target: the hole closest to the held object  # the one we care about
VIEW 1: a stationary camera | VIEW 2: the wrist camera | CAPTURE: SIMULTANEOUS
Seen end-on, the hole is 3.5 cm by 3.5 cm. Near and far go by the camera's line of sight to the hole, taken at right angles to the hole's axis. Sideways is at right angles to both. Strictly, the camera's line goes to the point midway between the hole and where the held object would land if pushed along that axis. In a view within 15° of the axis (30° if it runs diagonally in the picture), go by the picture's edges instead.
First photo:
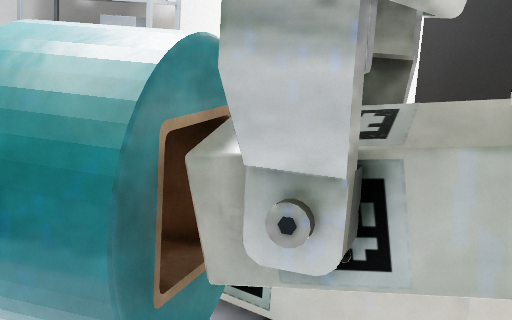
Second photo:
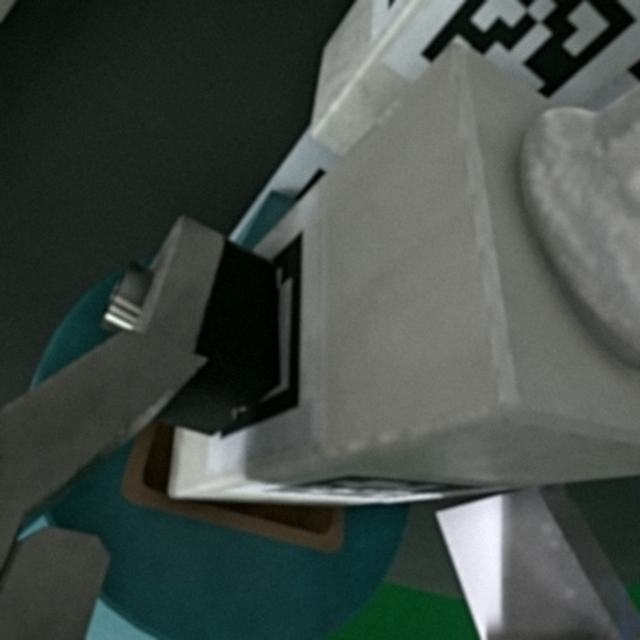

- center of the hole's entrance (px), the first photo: (197, 197)
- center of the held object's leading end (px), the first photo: (221, 193)
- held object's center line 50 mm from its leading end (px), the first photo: (450, 193)
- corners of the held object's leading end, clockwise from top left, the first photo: (182, 155), (234, 111), (253, 223), (207, 285)
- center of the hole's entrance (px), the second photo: (259, 417)
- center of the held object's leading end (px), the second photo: (262, 411)
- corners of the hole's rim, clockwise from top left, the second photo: (193, 306), (343, 369), (330, 537), (137, 486)
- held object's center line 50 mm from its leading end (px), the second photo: (487, 309)
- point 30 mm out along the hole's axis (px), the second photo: (353, 346)
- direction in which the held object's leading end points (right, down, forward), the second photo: [-0.53, 0.34, 0.78]
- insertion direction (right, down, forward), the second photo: [-0.53, 0.47, 0.70]
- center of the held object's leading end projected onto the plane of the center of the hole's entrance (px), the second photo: (249, 421)
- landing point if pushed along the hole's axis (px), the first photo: (200, 190)
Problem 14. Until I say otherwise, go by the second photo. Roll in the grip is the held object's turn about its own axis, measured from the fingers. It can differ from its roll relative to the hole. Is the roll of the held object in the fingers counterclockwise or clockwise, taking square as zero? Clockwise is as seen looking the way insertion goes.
counterclockwise
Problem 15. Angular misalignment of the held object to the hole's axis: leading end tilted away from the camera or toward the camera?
away
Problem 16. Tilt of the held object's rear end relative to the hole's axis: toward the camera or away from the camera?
toward
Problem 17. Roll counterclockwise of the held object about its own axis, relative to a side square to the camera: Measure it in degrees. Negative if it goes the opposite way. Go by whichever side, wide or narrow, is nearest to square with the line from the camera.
-29
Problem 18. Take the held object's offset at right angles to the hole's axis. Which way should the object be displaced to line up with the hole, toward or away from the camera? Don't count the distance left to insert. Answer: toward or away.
away
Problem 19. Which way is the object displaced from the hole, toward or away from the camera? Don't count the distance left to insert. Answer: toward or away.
toward
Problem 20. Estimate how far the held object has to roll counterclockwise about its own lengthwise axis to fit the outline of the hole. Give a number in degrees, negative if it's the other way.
-11
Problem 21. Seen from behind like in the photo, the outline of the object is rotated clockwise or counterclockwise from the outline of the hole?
counterclockwise
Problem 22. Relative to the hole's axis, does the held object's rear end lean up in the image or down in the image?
down
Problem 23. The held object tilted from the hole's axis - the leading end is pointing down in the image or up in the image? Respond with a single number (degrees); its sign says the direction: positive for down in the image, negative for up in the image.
-6
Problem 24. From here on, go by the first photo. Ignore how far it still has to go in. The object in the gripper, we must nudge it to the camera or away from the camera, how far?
To the camera, 1.2 mm.
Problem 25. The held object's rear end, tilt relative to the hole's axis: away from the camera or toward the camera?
toward
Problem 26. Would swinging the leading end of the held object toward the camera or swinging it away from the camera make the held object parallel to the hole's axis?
toward
